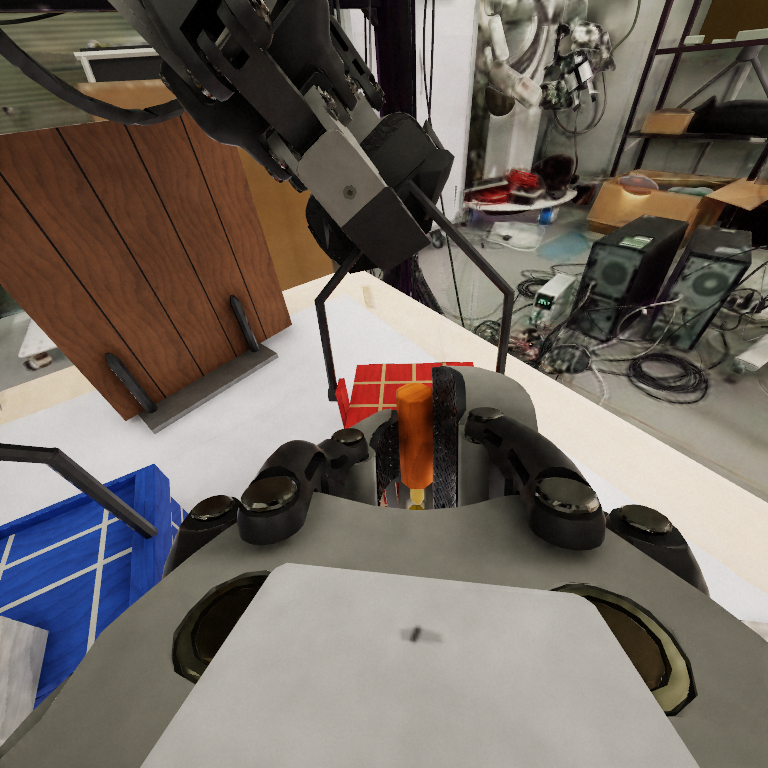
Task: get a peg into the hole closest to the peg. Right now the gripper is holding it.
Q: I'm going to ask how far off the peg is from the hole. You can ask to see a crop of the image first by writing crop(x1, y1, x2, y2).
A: crop(360, 430, 460, 530)
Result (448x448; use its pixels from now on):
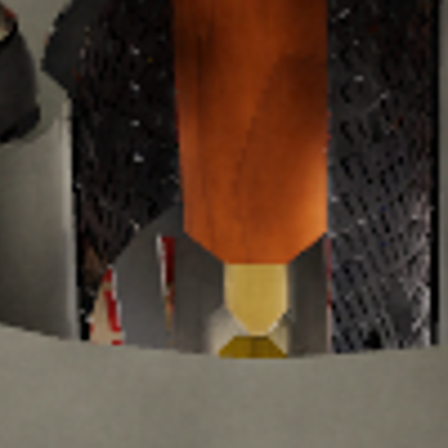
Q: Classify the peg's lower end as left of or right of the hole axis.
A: Right
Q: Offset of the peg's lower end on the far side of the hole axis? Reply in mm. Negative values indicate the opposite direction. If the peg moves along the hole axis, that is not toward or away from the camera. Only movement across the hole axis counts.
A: 1
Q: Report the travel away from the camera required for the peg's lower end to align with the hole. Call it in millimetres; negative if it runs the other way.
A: -1
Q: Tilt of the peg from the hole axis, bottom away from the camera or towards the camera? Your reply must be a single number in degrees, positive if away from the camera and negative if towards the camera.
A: -12
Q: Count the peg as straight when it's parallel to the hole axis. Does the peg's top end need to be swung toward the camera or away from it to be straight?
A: The top end needs to be swung toward the camera.
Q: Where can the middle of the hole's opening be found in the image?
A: (250, 338)
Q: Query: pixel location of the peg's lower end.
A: (257, 324)
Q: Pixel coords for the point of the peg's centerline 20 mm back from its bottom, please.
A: (253, 179)
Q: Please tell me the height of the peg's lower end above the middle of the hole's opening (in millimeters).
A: 2
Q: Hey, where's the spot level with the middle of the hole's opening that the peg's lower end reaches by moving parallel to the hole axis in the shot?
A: (258, 334)
